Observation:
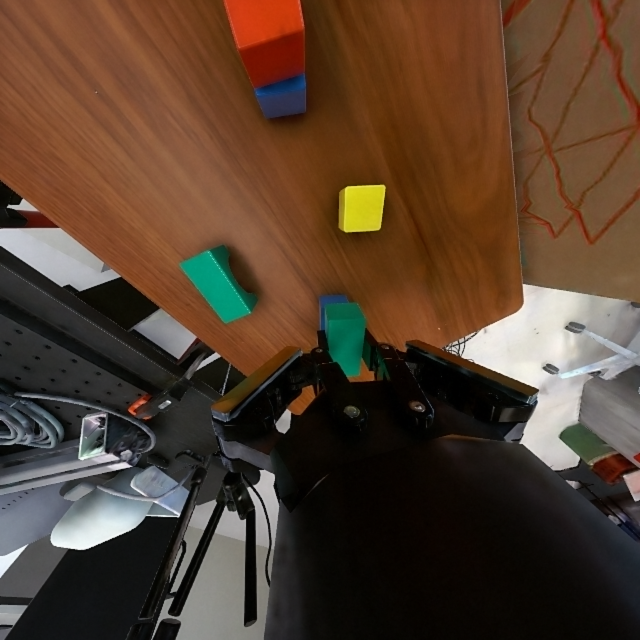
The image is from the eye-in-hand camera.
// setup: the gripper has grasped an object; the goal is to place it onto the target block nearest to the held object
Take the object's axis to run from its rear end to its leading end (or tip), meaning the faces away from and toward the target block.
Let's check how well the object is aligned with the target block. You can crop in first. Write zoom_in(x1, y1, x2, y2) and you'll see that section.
zoom_in(270, 260, 390, 380)
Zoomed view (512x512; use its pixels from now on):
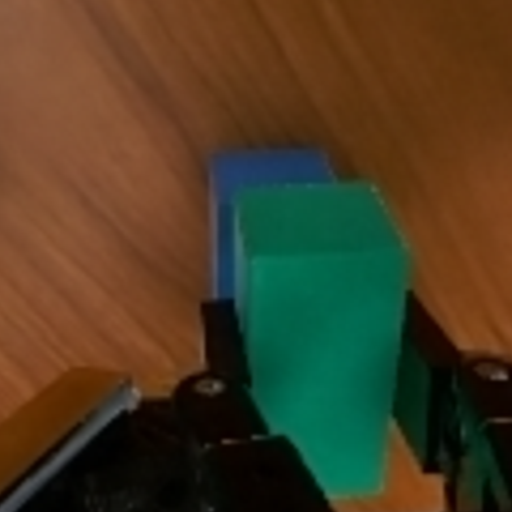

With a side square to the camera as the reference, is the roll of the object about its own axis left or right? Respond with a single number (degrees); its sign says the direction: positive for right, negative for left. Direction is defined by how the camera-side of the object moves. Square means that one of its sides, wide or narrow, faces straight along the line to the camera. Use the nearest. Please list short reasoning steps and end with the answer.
Across its leading end, its midline runs from x=233, y=307 to x=362, y=301
Square to the camera, that would run from x=235, y=320 to x=362, y=288
So it's rolled about 14° right
=> +14

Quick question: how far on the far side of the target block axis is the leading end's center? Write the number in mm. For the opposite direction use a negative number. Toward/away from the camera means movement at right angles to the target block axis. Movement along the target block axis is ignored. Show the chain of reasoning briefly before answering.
Leading end at x=298, y=304, target block at x=278, y=314
Gap along the axis ≈ 9.7 mm
Pushed straight on, it lands at x=292, y=281
Its miss has a component of 28.6 px toward the camera
Scale that way ≈ 3.56 px/mm
Offset = 28.6 / 3.56 = 8.0 mm
=> -8.0

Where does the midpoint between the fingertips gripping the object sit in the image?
x=303, y=336

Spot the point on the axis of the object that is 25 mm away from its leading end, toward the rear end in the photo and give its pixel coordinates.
x=317, y=377

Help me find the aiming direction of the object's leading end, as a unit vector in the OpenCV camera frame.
[-0.05, -0.51, 0.86]

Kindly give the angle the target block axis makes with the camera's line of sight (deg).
35°

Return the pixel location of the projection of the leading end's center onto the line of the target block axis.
x=284, y=338
